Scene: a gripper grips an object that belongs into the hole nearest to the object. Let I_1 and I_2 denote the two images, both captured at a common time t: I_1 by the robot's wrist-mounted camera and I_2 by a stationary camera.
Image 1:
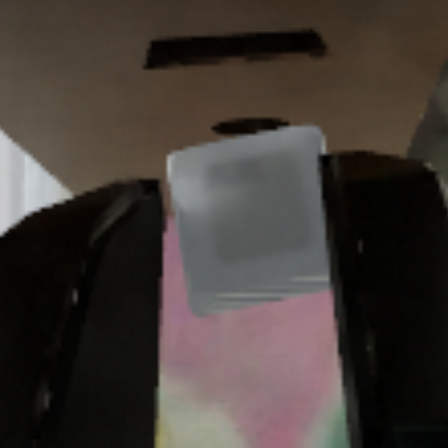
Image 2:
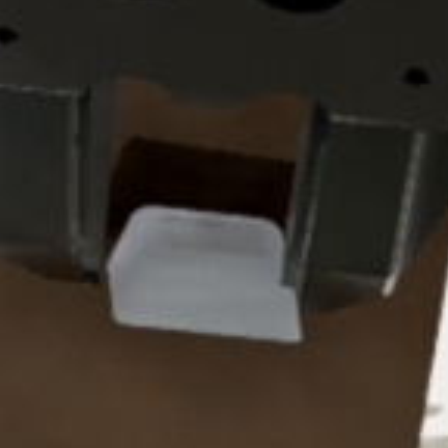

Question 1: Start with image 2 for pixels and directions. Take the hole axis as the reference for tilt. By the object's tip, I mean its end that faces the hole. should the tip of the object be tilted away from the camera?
no
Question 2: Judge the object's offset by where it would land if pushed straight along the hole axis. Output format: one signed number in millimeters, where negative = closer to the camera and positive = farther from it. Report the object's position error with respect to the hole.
1
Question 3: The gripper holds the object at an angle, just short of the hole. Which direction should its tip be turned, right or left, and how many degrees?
Right, 8 degrees
